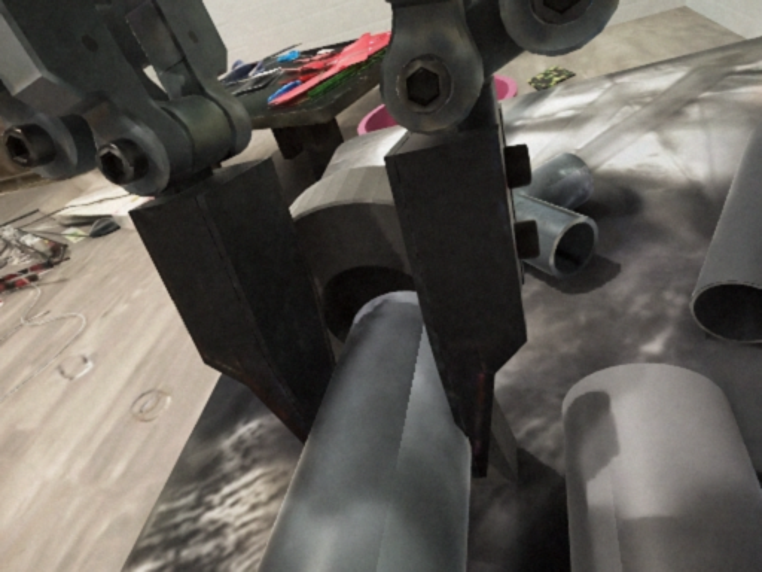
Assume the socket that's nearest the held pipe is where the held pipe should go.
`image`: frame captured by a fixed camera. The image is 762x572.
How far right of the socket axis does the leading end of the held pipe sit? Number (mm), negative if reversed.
8
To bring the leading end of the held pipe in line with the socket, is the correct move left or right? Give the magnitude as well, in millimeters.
Left, 8 mm
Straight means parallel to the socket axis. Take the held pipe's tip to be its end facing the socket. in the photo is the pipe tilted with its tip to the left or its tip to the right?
right
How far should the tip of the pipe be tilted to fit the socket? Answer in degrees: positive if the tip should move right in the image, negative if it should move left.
-2°
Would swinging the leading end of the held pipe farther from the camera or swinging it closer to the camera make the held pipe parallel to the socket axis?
Closer
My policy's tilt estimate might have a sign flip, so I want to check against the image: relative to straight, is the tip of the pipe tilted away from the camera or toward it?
The tip is tilted away from the camera.
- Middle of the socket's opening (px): (379, 315)
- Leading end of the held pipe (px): (412, 341)
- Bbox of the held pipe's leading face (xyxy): [351, 290, 475, 386]
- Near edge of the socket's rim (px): (388, 267)
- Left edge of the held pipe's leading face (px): (351, 327)
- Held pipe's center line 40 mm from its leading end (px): (374, 521)
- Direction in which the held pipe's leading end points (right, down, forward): [0.19, -0.56, 0.81]
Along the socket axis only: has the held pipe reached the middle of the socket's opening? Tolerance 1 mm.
No
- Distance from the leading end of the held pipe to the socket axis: 8 mm
